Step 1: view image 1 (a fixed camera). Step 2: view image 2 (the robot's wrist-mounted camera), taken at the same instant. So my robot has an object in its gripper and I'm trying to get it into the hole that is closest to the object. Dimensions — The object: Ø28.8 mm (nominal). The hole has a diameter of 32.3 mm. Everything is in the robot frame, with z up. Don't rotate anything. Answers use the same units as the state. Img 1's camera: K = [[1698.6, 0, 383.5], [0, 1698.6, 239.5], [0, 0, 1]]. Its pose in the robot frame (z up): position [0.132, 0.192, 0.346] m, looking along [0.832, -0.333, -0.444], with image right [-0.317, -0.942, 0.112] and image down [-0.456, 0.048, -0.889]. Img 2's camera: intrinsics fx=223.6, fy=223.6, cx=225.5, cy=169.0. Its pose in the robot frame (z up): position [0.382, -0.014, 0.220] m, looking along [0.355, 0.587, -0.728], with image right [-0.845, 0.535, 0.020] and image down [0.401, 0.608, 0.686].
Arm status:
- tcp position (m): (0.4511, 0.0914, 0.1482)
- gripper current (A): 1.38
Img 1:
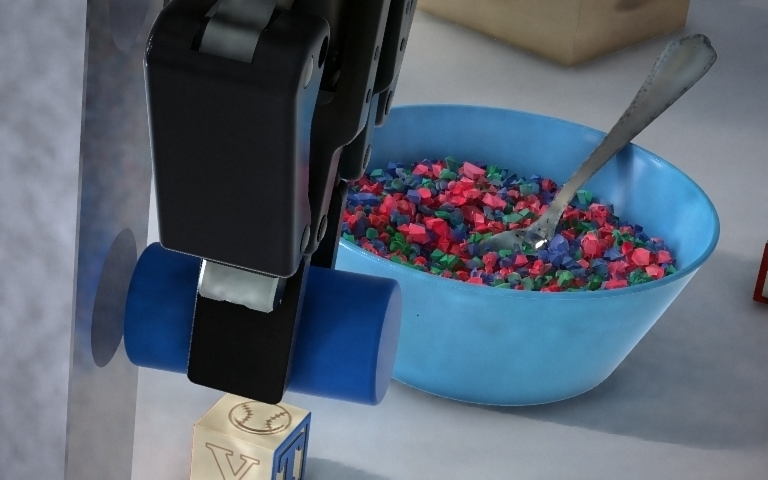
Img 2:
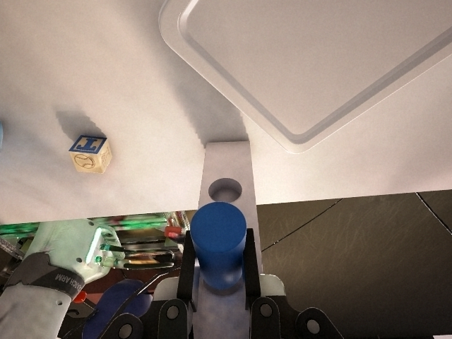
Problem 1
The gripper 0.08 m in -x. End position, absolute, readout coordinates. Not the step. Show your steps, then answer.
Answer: Now at (0.4511, 0.0914, 0.1482)
Move by (-0.0800, 0.0000, 0.0000)
x: 0.4511 - 0.0800 = 0.3711
y: 0.0914 + 0.0000 = 0.0914
z: 0.1482 + 0.0000 = 0.1482
So: (0.3711, 0.0914, 0.1482)
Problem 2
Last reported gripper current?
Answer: 1.38 A
